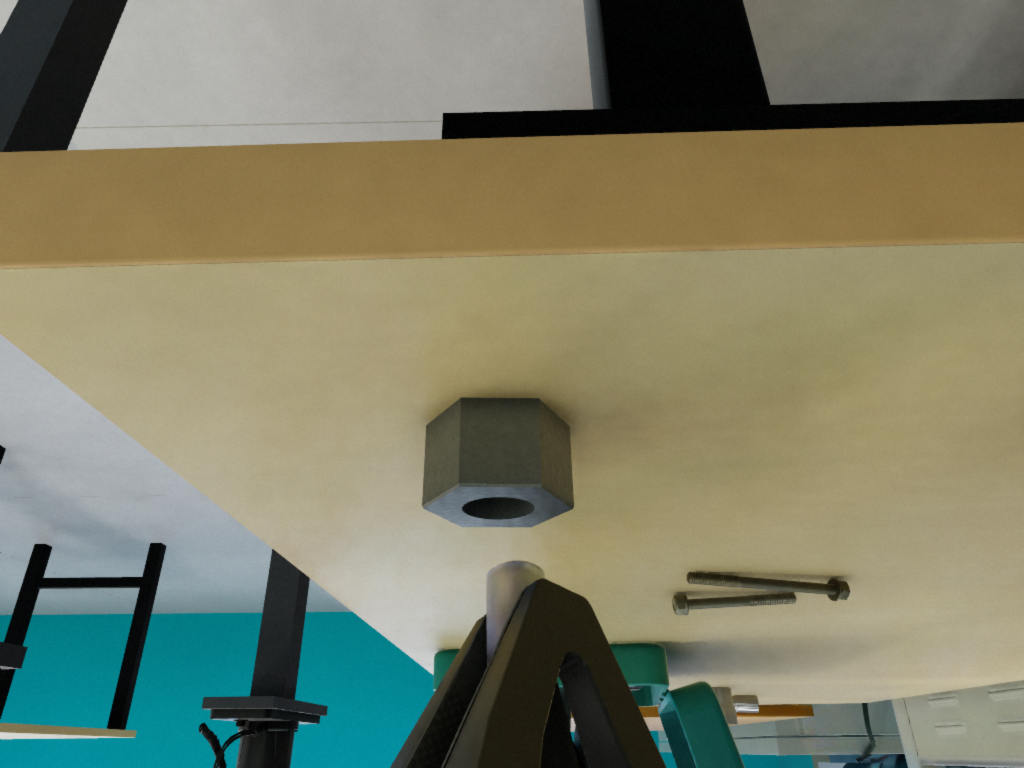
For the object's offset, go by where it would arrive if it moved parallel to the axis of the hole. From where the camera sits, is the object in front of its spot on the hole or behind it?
behind
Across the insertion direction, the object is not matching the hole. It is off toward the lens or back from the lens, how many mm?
Back from the lens, 4.6 mm.
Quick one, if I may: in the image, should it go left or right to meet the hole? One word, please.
left
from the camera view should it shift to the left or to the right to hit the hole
to the left
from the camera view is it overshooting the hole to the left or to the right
to the right
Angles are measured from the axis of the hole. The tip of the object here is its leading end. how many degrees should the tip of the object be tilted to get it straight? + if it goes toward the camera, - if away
+17°
